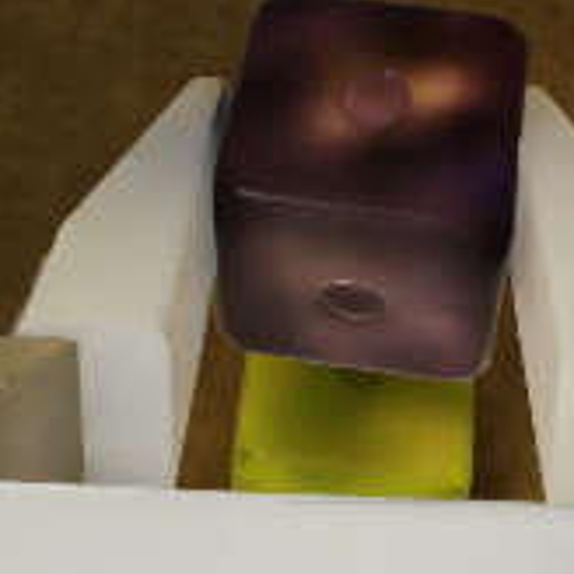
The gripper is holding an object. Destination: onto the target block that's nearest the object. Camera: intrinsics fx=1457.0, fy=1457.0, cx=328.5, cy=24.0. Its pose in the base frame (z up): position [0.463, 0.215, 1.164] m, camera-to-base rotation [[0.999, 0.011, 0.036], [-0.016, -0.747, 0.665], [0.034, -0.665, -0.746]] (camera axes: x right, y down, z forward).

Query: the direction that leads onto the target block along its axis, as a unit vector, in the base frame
[0.00, 0.00, -1.00]
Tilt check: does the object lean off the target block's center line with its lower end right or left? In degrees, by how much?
right, 1 degree
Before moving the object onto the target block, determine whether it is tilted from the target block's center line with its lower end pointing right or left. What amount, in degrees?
right, 1 degree
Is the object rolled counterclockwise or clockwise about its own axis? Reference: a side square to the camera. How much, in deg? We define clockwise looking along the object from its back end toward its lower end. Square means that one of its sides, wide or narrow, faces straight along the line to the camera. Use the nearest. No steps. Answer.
clockwise, 5 degrees
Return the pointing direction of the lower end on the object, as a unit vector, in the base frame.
[0.02, -0.01, -1.00]
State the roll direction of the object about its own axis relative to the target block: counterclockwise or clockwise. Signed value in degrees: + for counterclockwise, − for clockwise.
-4
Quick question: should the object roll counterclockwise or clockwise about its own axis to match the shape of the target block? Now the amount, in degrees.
counterclockwise, 4 degrees
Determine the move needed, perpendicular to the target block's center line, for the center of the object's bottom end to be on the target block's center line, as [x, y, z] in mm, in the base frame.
[0.3, -0.2, 0.0]
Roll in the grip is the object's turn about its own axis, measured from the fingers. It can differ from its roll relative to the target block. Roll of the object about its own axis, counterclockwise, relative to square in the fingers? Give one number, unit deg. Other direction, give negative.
-7
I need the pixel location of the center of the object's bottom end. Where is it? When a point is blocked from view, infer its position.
[366, 261]
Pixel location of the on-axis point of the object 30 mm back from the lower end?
[374, 126]
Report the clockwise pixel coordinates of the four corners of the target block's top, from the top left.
[262, 258], [471, 278], [465, 478], [235, 455]
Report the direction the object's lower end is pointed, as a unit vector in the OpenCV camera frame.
[-0.01, 0.67, 0.74]
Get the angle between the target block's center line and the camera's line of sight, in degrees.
29 degrees
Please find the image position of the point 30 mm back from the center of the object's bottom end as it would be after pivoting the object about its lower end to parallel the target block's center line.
[379, 128]
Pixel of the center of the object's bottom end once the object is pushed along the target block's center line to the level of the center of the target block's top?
[356, 361]
